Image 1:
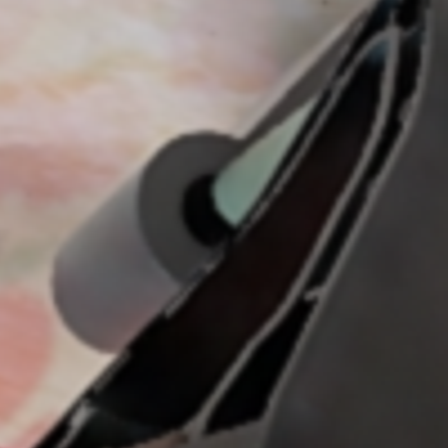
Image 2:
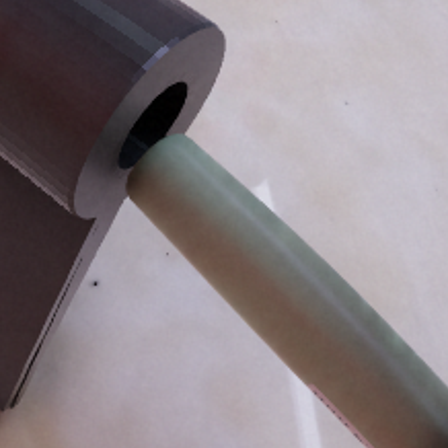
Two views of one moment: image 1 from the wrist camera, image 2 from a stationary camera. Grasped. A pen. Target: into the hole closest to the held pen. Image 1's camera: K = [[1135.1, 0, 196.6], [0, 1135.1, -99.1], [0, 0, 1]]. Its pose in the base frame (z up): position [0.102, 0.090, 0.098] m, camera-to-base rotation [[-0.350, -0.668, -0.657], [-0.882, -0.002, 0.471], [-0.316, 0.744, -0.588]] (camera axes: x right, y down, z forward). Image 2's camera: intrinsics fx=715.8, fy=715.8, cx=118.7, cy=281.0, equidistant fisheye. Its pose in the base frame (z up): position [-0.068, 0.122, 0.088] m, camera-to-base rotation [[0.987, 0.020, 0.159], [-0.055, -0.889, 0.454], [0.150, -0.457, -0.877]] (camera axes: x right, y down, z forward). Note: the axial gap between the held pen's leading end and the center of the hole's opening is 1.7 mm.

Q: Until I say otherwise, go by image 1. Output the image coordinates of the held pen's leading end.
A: x=237, y=198
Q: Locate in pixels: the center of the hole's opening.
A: x=216, y=211
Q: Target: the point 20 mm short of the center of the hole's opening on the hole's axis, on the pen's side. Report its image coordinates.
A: x=267, y=175
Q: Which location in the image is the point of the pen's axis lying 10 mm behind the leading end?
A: x=267, y=179
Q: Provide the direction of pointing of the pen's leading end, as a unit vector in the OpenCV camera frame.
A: [-0.44, 0.50, 0.74]
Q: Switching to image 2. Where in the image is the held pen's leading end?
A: x=149, y=158
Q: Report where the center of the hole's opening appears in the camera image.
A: x=153, y=126
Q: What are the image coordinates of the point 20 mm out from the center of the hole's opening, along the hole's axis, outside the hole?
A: x=294, y=234
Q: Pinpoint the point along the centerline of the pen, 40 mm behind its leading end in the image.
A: x=399, y=409
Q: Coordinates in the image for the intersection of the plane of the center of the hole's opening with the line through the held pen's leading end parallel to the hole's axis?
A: x=138, y=150
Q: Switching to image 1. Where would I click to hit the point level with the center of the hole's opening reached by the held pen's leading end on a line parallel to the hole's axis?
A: x=233, y=201
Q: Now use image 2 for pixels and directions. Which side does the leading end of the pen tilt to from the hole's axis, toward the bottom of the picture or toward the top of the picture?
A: up
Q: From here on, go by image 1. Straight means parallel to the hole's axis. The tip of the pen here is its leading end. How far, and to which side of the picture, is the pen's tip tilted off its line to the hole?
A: 5.5° to the left
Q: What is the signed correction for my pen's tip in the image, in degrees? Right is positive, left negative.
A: 5.5°
